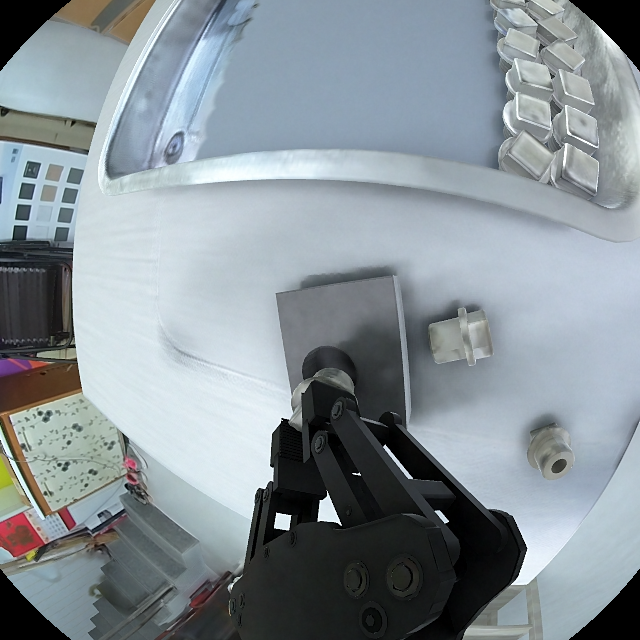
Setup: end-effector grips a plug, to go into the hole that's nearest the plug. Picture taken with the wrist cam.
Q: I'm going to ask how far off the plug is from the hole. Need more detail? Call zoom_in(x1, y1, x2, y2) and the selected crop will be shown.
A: zoom_in(270, 330, 400, 460)
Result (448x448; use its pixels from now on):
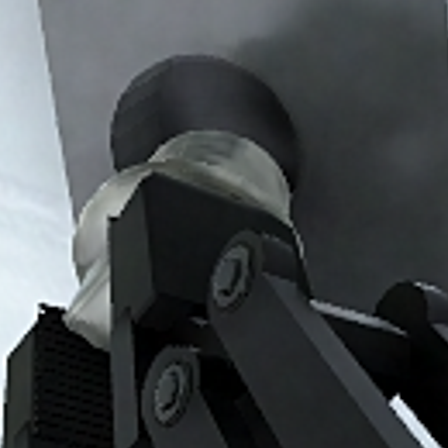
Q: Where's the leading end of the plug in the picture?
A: [216, 192]
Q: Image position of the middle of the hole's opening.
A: [201, 152]
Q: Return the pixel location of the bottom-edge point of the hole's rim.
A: [200, 245]
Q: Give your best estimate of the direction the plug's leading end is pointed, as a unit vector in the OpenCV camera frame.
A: [0.24, -0.30, 0.92]
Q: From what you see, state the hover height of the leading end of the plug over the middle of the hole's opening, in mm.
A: 7 mm
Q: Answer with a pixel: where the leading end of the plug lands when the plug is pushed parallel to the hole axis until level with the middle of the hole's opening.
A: [235, 174]
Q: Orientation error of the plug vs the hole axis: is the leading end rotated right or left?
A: left
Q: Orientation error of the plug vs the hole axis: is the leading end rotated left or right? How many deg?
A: left, 8°
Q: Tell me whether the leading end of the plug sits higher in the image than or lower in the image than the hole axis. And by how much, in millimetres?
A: lower, 3 mm
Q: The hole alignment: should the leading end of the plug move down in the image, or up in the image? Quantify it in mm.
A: up, 3 mm
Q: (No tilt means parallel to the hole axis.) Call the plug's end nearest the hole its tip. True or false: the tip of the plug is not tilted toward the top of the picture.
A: False
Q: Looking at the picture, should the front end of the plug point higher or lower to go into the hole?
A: lower
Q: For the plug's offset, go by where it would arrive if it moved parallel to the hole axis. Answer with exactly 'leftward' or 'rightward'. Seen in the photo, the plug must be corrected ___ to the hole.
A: leftward
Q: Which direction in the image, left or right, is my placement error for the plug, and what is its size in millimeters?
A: Right, 5 mm
